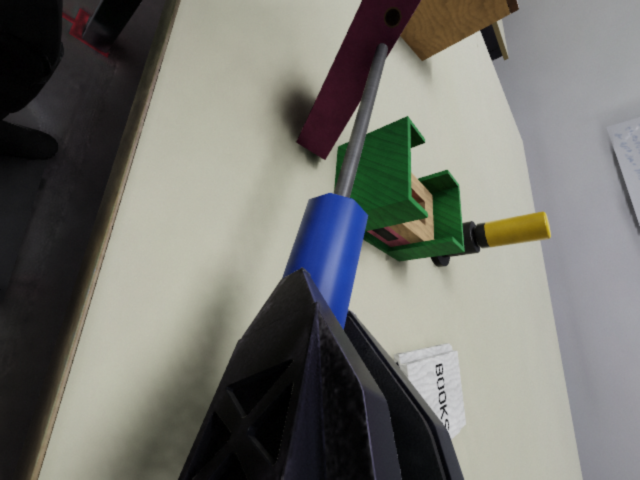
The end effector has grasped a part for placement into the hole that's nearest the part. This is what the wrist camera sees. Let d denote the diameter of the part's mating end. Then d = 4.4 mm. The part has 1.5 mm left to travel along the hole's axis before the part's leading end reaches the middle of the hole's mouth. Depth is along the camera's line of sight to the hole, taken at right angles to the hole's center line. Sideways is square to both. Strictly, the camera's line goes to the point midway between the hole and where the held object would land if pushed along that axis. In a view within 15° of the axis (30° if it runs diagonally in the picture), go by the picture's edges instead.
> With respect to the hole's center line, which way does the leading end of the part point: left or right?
left
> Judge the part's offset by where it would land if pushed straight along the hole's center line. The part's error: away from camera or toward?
Away from the camera.
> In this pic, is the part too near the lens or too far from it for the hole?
Too far
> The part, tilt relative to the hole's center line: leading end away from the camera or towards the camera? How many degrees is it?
towards, 6.0 deg
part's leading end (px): (382, 46)
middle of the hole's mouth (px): (392, 17)
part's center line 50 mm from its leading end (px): (357, 138)
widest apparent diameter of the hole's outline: 17 px
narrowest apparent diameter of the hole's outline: 14 px
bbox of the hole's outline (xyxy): [385, 8, 399, 25]
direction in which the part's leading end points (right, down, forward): [0.24, -0.83, 0.49]
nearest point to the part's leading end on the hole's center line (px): (391, 18)
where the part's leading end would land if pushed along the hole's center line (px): (383, 45)
